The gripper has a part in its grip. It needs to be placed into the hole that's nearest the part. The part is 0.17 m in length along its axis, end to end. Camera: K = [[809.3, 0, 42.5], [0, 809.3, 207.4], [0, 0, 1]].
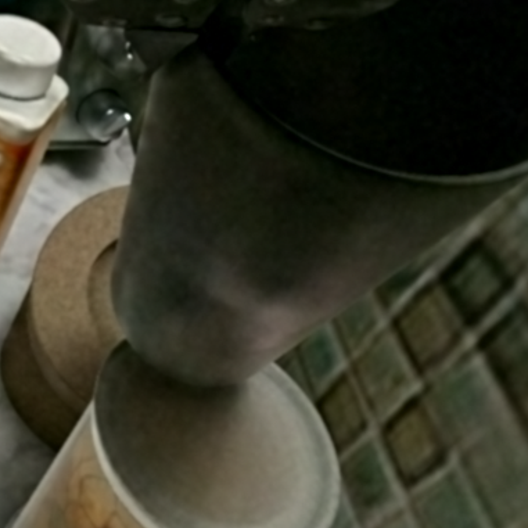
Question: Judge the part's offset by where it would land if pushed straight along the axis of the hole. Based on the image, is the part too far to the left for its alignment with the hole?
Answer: Yes
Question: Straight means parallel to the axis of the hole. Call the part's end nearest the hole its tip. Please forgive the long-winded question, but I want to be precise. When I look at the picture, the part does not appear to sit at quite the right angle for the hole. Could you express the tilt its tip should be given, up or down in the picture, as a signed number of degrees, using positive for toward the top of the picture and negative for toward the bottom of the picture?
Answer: +5.1°
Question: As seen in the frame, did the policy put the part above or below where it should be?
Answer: Below
